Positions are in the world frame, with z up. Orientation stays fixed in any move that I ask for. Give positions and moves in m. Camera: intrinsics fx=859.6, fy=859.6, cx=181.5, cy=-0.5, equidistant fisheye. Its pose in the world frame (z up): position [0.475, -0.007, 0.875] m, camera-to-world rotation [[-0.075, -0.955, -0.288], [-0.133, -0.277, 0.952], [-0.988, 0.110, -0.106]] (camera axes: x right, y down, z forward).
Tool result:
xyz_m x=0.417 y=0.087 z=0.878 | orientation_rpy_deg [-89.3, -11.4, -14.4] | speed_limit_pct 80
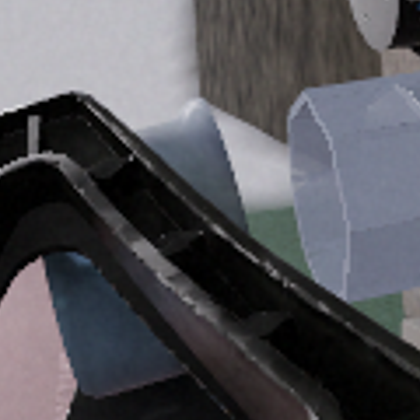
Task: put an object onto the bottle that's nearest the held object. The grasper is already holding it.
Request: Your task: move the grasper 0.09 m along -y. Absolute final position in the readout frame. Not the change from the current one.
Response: x=0.417 y=-0.003 z=0.878
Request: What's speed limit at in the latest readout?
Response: 80%
